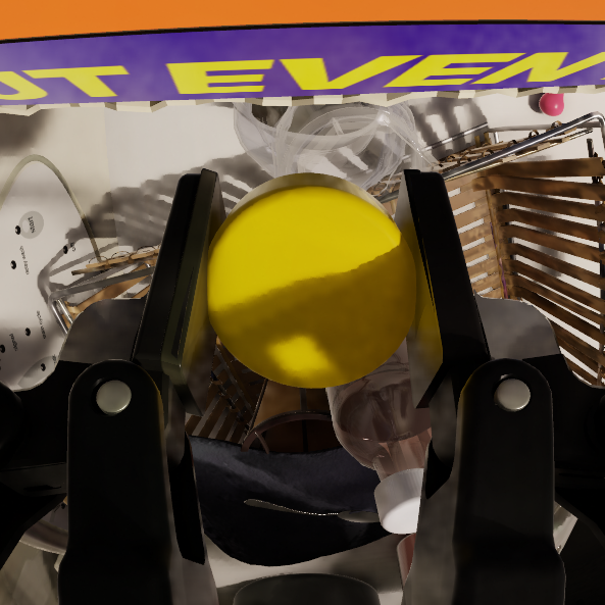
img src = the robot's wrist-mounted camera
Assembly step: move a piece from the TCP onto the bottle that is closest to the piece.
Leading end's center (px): (310, 267)
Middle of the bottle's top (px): (370, 196)
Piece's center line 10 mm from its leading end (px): (310, 283)
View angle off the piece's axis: 16°
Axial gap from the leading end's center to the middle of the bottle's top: 11 mm
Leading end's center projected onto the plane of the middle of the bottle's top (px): (307, 241)

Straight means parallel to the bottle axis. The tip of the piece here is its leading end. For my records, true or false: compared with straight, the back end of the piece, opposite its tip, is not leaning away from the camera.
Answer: True

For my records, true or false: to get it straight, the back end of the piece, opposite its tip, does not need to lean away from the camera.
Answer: False

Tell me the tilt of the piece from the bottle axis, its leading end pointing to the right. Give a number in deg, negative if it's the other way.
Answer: 0

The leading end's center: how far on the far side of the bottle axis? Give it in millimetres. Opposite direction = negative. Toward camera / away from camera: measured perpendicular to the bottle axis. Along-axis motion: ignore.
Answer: 6

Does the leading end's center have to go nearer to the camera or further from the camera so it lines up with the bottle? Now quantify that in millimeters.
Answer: 6 mm nearer
